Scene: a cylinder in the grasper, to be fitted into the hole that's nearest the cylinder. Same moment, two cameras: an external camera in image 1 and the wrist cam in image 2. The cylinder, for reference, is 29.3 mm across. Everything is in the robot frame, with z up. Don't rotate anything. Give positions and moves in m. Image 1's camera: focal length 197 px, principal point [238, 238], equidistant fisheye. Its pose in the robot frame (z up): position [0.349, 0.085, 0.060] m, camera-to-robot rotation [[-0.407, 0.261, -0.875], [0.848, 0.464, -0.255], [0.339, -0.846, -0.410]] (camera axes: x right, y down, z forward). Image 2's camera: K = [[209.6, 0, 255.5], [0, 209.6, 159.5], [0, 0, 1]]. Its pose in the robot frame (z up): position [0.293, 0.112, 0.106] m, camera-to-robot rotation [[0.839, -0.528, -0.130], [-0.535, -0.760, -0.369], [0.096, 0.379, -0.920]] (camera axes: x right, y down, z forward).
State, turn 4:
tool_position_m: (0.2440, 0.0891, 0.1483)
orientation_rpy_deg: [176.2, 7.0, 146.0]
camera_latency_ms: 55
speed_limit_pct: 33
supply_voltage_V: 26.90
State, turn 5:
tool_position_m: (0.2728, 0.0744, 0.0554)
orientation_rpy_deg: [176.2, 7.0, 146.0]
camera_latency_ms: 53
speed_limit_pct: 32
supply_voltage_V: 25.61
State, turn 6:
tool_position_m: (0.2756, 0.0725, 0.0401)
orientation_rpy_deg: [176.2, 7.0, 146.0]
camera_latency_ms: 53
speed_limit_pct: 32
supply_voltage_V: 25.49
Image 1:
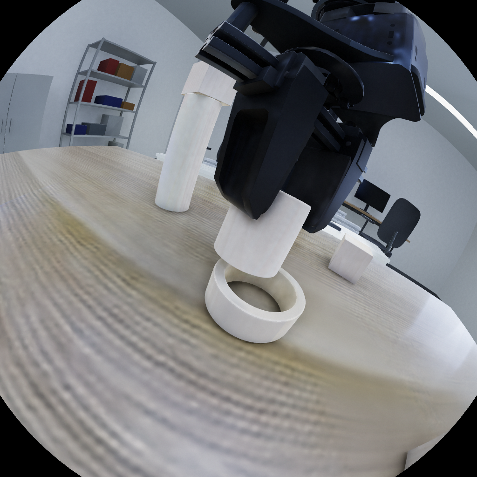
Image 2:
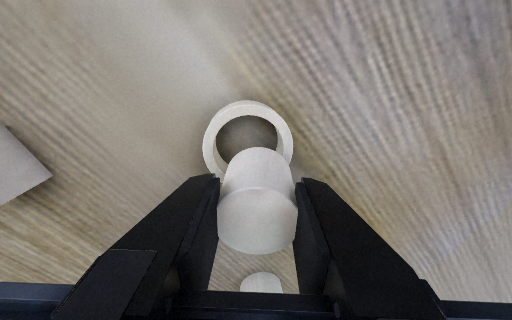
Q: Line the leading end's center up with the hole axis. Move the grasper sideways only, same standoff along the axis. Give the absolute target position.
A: (0.2780, 0.0836, 0.0401)
